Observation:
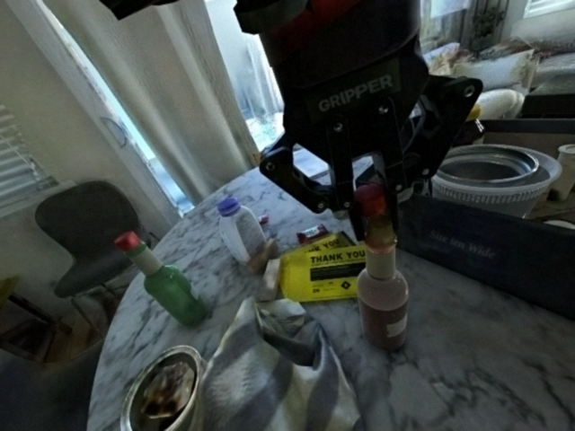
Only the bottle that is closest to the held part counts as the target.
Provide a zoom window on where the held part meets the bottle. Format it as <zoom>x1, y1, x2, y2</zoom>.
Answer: <zoom>310, 170, 410, 270</zoom>
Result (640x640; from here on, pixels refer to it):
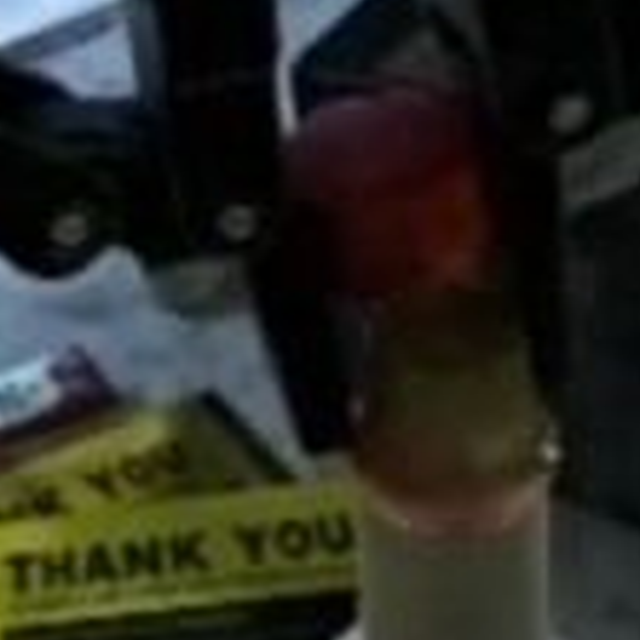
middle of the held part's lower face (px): (386, 240)
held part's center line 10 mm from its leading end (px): (374, 178)
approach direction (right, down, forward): [0.26, 0.79, 0.55]
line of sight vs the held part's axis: 51 deg
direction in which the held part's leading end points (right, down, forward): [0.37, 0.74, 0.56]
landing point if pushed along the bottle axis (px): (390, 295)
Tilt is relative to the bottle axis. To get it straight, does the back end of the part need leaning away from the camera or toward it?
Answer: Away from the camera
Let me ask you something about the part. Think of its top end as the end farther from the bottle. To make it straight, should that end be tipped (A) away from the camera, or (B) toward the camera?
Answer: A
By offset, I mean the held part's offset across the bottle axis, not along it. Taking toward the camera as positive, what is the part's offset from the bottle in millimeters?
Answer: -6.9 mm
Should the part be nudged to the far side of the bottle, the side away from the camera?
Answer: No
